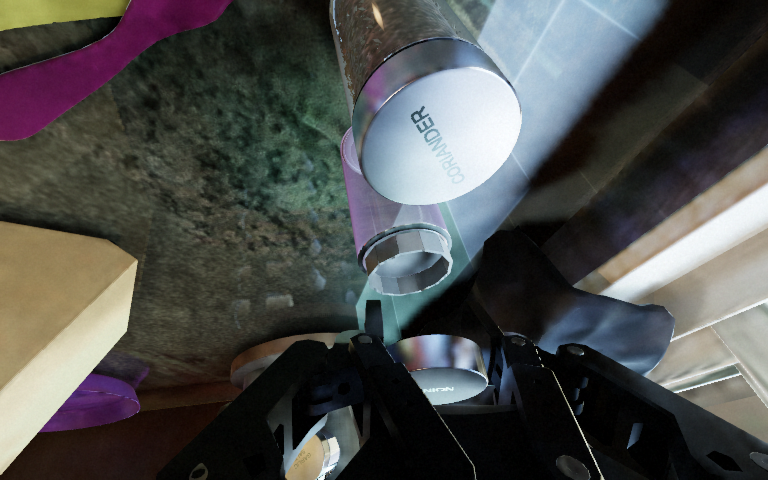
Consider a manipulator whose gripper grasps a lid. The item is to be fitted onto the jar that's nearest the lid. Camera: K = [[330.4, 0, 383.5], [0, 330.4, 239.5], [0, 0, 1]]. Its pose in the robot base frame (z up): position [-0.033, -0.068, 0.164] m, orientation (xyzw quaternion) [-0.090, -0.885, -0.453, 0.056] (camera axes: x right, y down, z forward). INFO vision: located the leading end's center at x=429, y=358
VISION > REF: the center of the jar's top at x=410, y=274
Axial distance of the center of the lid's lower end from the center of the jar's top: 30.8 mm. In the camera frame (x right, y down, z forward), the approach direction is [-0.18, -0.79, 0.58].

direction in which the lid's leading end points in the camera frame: [-0.03, -0.74, 0.68]
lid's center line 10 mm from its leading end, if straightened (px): x=435, y=382
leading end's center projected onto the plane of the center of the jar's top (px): x=412, y=293
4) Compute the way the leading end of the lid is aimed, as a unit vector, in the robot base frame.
[-0.14, 0.12, -0.98]
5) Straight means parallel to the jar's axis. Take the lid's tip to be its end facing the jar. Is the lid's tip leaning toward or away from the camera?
It's leaning away from the camera.
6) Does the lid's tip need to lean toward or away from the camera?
It needs to lean toward the camera.
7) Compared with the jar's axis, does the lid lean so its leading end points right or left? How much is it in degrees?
7 degrees right
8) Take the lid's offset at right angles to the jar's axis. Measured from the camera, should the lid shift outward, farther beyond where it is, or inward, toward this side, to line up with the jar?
Inward
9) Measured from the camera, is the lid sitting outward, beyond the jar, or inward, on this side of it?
Outward
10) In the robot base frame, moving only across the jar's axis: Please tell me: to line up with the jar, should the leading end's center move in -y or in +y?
-y
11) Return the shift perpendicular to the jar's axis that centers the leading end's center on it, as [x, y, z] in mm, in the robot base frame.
[0.2, -18.3, 0.0]
